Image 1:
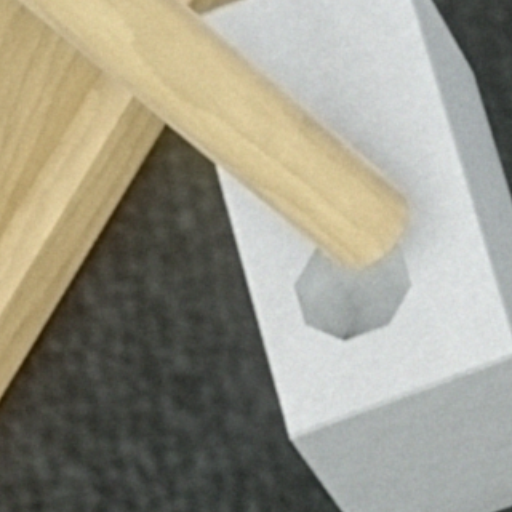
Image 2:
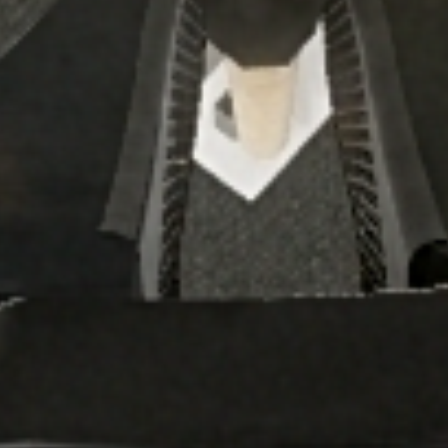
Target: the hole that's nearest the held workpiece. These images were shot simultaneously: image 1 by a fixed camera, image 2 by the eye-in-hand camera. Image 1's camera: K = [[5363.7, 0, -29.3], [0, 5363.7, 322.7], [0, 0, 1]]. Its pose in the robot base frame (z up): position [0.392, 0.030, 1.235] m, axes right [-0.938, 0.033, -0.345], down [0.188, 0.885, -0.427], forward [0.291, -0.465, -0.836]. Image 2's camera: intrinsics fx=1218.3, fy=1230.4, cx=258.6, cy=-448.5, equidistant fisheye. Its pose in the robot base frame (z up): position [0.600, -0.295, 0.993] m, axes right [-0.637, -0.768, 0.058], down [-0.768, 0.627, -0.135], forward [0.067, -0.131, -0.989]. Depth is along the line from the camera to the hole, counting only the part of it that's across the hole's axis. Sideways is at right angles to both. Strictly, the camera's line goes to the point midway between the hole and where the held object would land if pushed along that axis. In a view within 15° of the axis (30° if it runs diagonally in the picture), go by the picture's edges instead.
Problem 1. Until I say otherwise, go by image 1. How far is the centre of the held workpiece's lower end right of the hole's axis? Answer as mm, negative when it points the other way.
5
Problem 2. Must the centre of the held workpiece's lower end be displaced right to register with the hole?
no
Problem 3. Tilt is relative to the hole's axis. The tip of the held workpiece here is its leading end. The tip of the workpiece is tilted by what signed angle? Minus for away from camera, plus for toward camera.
+23°
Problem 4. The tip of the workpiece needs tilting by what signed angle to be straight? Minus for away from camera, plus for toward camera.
-23°
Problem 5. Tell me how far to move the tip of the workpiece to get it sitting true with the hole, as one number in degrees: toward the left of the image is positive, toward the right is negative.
14°
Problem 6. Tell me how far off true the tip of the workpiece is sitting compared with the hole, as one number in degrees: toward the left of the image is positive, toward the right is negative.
-14°
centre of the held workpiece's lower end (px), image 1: [375, 231]
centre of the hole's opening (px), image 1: [352, 285]
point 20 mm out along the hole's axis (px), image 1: [299, 204]
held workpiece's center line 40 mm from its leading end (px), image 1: [135, 30]
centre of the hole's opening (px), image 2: [241, 113]
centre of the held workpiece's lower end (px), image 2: [263, 137]
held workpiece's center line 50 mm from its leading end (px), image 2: [263, 106]
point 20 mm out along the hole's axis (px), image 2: [245, 143]
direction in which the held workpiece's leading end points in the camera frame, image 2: [0.01, 0.56, 0.83]
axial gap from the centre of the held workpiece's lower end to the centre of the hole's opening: 8 mm
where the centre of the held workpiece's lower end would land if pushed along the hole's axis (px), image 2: [261, 125]
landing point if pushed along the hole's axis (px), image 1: [396, 263]
